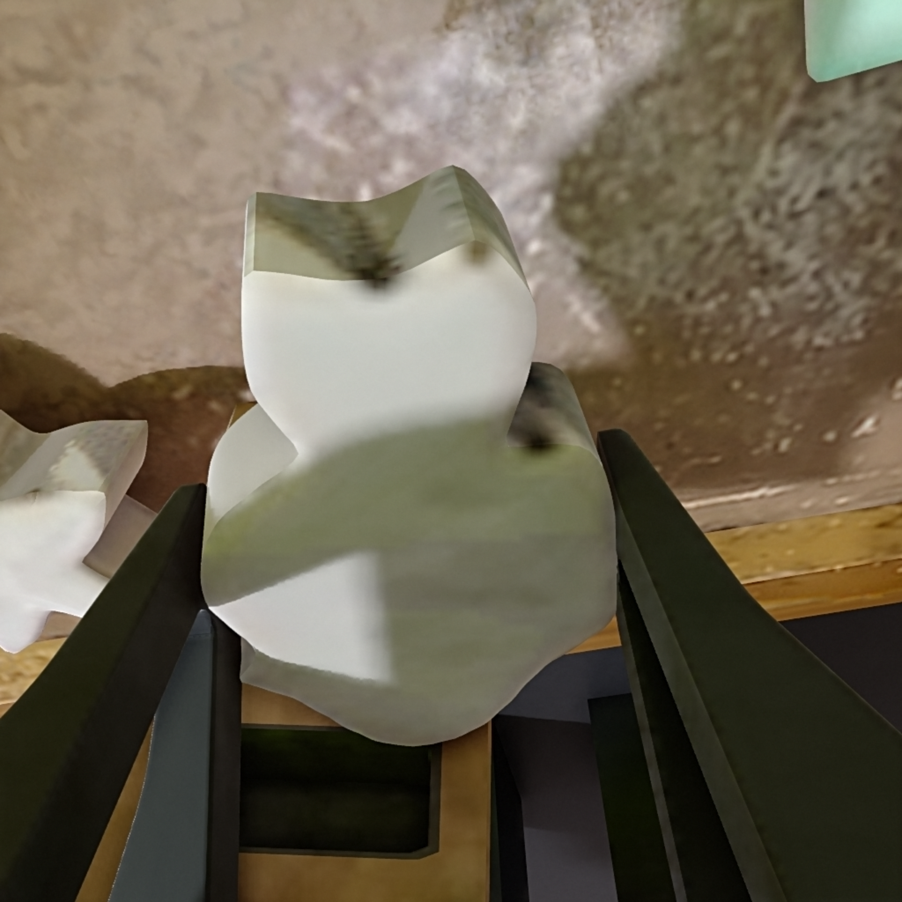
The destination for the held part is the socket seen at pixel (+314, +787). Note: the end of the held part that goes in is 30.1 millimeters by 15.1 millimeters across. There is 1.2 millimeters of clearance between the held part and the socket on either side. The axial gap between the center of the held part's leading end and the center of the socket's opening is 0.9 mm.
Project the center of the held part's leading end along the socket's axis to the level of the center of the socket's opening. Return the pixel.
[416, 707]
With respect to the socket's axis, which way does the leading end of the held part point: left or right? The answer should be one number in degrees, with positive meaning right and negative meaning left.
+1
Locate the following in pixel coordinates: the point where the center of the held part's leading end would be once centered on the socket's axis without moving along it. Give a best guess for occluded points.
[313, 783]
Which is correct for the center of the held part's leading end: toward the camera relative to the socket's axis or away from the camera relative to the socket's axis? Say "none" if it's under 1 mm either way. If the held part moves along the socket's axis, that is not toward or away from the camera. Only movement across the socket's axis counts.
Away
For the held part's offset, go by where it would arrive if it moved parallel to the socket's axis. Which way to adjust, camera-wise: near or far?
Near.
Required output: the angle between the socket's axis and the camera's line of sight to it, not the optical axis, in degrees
30 degrees
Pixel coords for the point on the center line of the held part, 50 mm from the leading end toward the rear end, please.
[400, 468]
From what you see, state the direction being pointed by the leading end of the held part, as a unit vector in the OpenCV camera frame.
[0.01, 0.71, 0.70]
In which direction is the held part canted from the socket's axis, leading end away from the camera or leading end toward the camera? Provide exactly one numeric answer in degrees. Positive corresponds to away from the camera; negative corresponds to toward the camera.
+4
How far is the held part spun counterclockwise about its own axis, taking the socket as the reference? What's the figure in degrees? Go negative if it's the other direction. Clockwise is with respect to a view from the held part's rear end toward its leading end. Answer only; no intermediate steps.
+8
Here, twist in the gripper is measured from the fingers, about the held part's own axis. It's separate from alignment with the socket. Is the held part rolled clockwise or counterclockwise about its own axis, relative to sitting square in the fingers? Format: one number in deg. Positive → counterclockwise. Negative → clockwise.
+3
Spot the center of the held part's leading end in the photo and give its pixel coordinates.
[416, 704]
